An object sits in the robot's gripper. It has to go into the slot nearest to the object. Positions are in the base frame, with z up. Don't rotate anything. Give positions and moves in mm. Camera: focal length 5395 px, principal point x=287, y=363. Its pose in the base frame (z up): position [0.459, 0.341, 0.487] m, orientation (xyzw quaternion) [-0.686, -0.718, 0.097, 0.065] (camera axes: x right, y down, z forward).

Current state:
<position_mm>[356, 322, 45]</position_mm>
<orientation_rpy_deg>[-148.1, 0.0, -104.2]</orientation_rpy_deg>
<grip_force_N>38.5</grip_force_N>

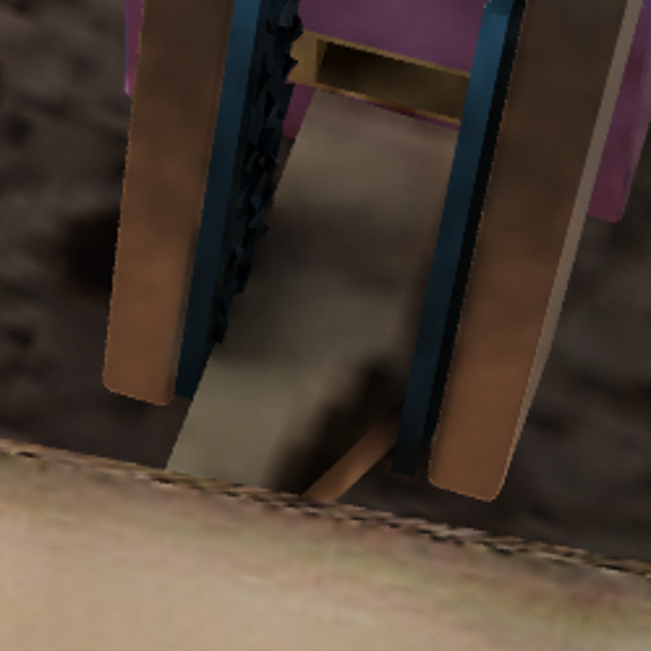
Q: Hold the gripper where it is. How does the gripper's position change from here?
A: [0, 0, 0]

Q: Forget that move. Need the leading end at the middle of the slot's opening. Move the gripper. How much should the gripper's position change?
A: [-5, 1, -1]
